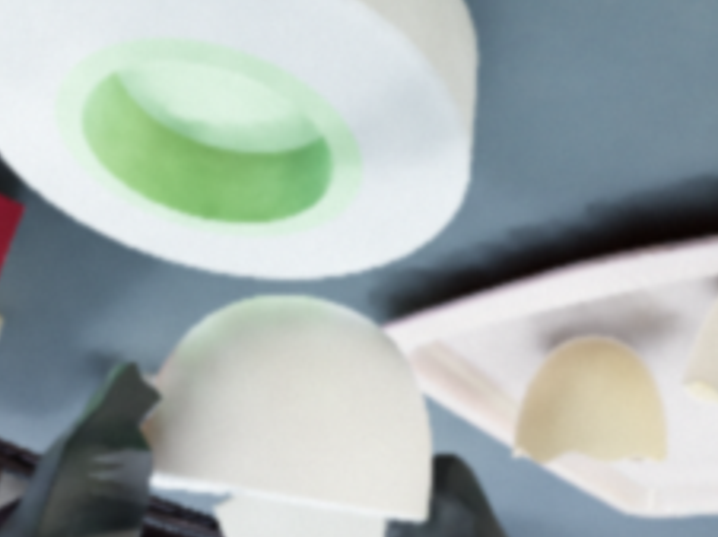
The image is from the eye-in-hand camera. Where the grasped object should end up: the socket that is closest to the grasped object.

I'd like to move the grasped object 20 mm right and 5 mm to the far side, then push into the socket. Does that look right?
Not yet. That move goes the wrong way. Tilt the grasped object's tail end 3° left and 10° to the near side, pivoting on its leading end. Shift the grasped object 20 mm left and 5 mm to the far side. Then guide it straight in.
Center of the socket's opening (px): (204,152)
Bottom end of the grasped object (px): (309,305)
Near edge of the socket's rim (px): (215,67)
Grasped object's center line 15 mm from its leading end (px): (290,413)
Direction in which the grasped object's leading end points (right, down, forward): [0.17, -0.95, 0.27]
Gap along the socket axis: 24 mm
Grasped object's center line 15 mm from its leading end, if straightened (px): (288,408)
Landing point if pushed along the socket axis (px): (337,166)
